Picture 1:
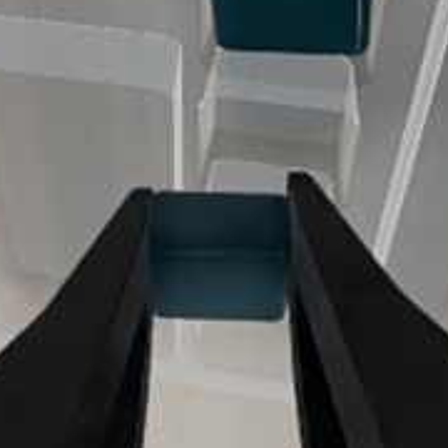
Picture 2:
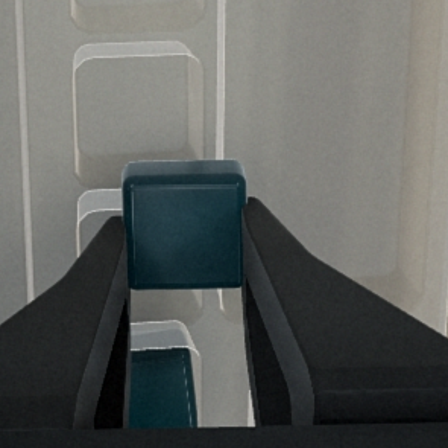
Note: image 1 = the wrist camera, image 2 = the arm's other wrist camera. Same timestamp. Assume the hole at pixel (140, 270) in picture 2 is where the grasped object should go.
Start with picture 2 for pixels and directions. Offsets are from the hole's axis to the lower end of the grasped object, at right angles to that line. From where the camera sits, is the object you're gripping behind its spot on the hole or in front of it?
In front
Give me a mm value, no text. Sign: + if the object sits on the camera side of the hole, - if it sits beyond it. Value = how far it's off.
10
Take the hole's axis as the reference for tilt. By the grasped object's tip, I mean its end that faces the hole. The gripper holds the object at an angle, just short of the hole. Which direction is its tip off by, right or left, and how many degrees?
Right, 6 degrees
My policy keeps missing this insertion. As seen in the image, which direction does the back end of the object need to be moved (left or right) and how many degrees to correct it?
Right, 6 degrees
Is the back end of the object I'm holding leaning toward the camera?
Yes.
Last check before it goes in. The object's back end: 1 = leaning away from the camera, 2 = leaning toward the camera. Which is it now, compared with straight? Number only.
2
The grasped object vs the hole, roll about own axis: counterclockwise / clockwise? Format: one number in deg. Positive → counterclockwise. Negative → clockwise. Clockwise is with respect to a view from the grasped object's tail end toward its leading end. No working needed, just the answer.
1
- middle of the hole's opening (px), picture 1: (273, 160)
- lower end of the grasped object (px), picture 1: (219, 225)
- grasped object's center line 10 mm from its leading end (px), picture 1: (218, 291)
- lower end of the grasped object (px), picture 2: (183, 212)
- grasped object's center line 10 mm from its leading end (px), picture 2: (185, 237)
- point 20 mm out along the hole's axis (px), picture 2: (155, 326)
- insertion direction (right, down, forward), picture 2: [-0.10, -0.31, 0.95]
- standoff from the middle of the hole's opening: 4 mm
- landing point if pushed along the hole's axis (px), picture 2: (180, 204)
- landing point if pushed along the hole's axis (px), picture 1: (222, 203)
